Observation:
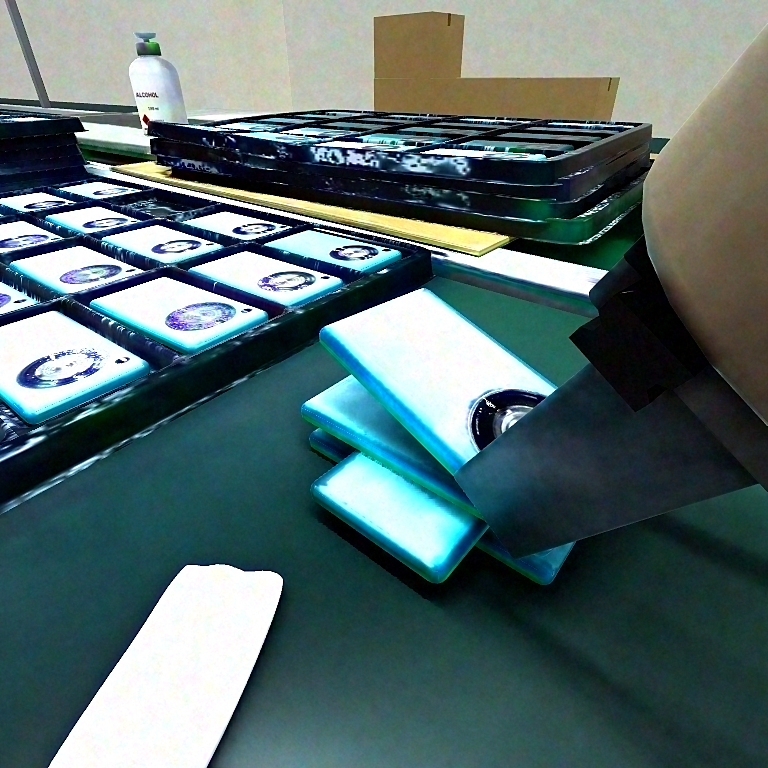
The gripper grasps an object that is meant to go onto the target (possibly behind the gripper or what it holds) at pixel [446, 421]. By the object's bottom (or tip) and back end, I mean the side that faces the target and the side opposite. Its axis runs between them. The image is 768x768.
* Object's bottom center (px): (466, 398)
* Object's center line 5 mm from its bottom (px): (470, 388)
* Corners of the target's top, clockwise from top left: (299, 402), (385, 351), (612, 441), (549, 538)
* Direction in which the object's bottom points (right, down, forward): [-0.13, 0.69, 0.71]
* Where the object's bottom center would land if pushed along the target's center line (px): (463, 429)
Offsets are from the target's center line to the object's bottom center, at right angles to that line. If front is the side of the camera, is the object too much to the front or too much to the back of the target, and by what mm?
Too much to the front, 4 mm.
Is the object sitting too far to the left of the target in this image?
No
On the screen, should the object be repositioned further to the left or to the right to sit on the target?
It should be repositioned further to the left.
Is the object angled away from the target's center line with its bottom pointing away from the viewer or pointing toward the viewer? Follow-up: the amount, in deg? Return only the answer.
11° away
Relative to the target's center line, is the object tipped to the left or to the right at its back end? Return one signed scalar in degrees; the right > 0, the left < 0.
10
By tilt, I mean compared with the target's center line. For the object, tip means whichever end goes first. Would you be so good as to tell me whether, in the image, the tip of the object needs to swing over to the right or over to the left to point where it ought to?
It needs to swing 10° over to the right.
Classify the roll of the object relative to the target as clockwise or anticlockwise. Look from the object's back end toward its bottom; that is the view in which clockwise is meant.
Clockwise
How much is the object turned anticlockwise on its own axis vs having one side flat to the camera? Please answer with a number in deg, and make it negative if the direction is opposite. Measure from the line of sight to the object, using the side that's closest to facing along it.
-29
